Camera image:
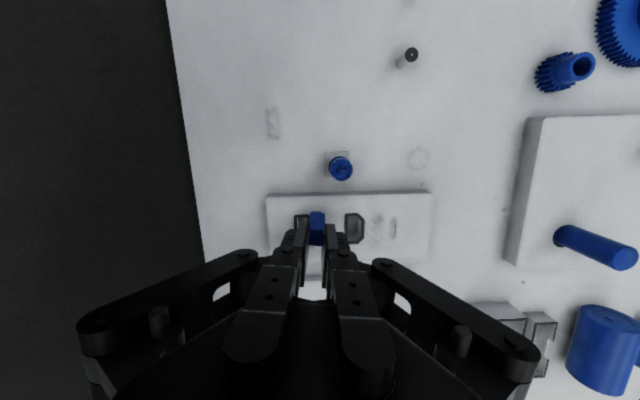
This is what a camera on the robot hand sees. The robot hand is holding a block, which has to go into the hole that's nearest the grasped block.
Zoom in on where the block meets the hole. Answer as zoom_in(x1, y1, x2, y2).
zoom_in(250, 180, 350, 280)
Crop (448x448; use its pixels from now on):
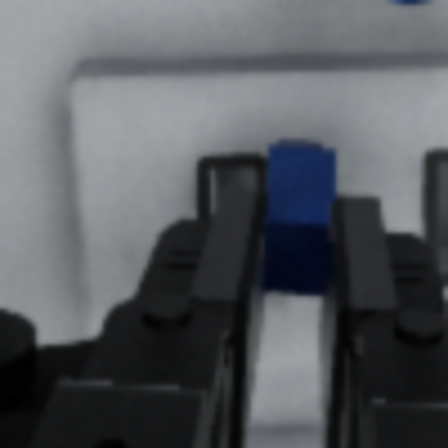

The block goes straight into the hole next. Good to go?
No. Tilt the block's tail end 2.5 degrees to the far side, pivoting on its leading end. Turn it 6.0 degrees counterclockwise, as seen from its tail end. Move the block 9.2 mm left and 7.7 mm to the far side. Then push it straight in.
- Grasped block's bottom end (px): (296, 196)
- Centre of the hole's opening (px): (235, 226)
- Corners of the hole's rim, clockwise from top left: (208, 168), (257, 167), (261, 283), (214, 284)
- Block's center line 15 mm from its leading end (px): (296, 228)
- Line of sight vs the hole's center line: 21.3 degrees
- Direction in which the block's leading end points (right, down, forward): [-0.02, -0.20, 0.98]
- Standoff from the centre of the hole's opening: 6.2 mm
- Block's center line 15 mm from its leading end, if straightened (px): (297, 233)
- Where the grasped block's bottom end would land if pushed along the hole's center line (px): (295, 183)
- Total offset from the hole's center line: 12.0 mm
